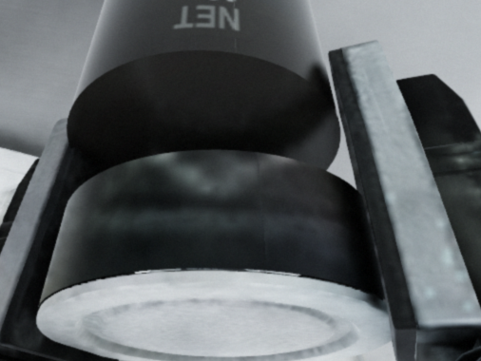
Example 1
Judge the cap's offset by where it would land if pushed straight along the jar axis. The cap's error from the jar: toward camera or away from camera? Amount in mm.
Away from camera, 2 mm.

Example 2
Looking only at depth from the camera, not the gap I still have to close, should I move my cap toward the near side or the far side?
Toward the near side.

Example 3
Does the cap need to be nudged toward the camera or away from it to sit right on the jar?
Toward it

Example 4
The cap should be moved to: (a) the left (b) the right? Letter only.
a
